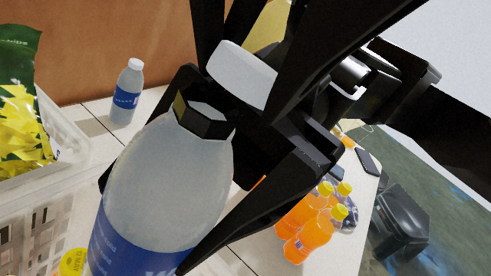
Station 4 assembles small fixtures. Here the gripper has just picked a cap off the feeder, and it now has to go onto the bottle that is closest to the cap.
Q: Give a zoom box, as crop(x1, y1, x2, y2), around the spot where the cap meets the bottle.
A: crop(150, 20, 310, 180)
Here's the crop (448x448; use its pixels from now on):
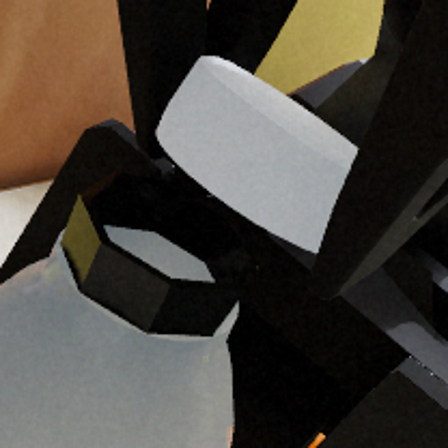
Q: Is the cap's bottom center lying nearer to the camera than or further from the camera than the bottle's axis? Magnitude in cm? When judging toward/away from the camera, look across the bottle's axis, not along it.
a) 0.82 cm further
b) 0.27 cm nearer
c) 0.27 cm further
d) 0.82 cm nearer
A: a
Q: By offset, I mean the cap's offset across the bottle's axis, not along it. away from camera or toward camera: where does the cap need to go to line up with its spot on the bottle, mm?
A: toward camera, 8.2 mm
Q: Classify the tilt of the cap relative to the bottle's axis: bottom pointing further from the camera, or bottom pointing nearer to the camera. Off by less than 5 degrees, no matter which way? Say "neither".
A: Nearer
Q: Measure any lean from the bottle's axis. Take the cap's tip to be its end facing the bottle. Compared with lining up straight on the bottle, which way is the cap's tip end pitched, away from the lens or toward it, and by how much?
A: Toward the lens, 13°
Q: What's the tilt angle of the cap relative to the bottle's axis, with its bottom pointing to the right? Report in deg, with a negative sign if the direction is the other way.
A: -5
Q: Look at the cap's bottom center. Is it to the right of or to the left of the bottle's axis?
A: Right
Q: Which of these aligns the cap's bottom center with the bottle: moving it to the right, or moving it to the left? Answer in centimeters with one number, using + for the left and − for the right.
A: 0.66
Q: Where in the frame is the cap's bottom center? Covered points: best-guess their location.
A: (251, 190)
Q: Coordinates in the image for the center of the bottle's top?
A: (174, 228)
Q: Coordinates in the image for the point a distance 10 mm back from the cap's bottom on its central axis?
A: (292, 127)
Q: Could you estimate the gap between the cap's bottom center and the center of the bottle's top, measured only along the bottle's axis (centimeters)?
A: 0.62 cm
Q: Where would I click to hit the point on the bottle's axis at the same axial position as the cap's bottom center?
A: (193, 190)
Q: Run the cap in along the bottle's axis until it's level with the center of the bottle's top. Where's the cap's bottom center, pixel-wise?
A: (231, 226)
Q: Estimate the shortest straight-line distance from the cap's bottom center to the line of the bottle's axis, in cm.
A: 1.05 cm
